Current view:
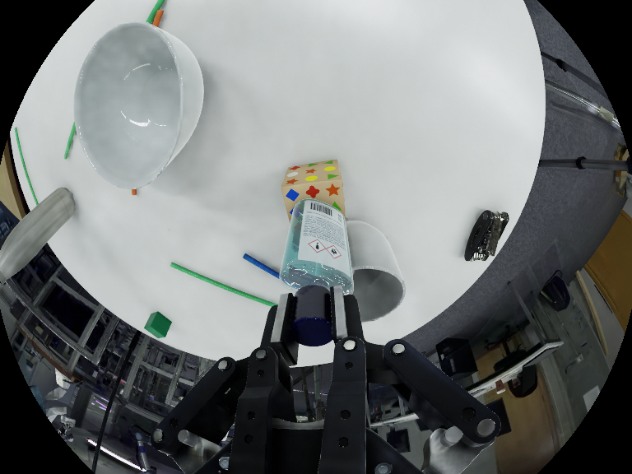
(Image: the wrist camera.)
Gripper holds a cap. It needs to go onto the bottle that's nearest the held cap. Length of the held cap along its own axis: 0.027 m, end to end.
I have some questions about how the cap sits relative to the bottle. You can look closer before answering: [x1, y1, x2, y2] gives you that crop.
[270, 270, 370, 370]
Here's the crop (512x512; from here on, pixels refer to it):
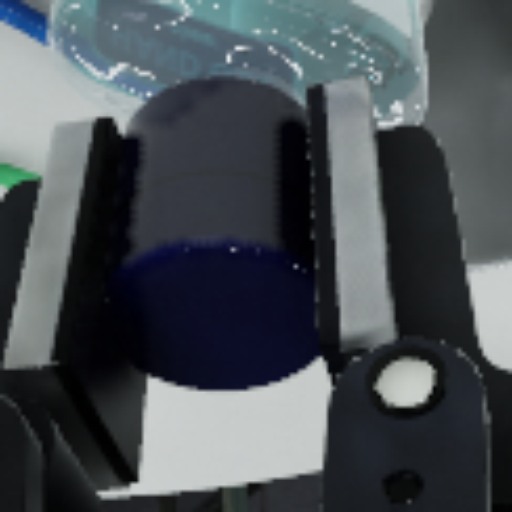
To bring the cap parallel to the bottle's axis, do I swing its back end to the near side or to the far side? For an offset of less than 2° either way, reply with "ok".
Far side
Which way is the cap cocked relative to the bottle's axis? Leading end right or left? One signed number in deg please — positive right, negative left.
-1
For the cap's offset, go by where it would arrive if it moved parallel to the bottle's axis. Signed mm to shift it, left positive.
-2.1 mm
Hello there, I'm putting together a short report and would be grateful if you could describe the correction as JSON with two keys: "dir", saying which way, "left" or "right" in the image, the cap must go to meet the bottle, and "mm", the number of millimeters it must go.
{"dir": "right", "mm": 2.1}
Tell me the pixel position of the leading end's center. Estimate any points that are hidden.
(222, 152)
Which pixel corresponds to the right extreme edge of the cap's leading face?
(324, 154)
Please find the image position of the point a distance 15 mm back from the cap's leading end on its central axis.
(220, 245)
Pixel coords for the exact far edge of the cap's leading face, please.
(221, 222)
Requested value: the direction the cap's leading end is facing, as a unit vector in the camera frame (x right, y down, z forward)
[0.01, -0.44, 0.90]
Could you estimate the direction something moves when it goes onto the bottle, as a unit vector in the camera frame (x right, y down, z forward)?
[0.03, -0.60, 0.80]
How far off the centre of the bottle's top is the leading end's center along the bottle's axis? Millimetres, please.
6.5 mm
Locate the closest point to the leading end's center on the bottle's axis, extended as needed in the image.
(240, 151)
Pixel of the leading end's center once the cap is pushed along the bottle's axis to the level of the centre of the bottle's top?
(224, 110)
